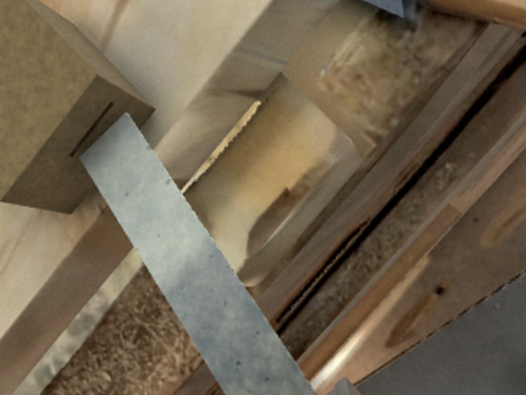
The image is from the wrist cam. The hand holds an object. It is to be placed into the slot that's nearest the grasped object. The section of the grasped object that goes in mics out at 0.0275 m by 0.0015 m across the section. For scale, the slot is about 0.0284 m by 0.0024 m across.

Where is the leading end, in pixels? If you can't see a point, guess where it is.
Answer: [103, 136]
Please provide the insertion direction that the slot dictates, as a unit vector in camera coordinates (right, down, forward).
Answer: [-0.69, -0.72, 0.10]
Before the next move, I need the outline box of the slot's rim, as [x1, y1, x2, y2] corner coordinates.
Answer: [68, 101, 114, 157]
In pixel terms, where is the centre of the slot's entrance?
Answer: [91, 130]
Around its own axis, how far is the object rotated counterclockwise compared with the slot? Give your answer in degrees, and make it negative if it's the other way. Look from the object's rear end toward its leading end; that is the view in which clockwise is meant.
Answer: -3
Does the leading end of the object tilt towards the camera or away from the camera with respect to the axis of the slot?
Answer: away
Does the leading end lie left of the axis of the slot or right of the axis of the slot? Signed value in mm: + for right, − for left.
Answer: 2.0
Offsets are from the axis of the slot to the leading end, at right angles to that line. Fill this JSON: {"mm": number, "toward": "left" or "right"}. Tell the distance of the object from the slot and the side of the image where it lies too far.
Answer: {"mm": 2.0, "toward": "right"}
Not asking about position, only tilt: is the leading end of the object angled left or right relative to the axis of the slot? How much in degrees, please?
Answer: right, 9°
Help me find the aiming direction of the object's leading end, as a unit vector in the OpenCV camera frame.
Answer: [-0.55, -0.79, 0.28]
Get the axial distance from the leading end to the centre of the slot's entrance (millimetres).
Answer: 3.1 mm
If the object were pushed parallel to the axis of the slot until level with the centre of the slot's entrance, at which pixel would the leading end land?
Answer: [98, 130]
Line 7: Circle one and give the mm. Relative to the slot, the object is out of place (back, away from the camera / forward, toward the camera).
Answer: Back, away from the camera, 3.7 mm
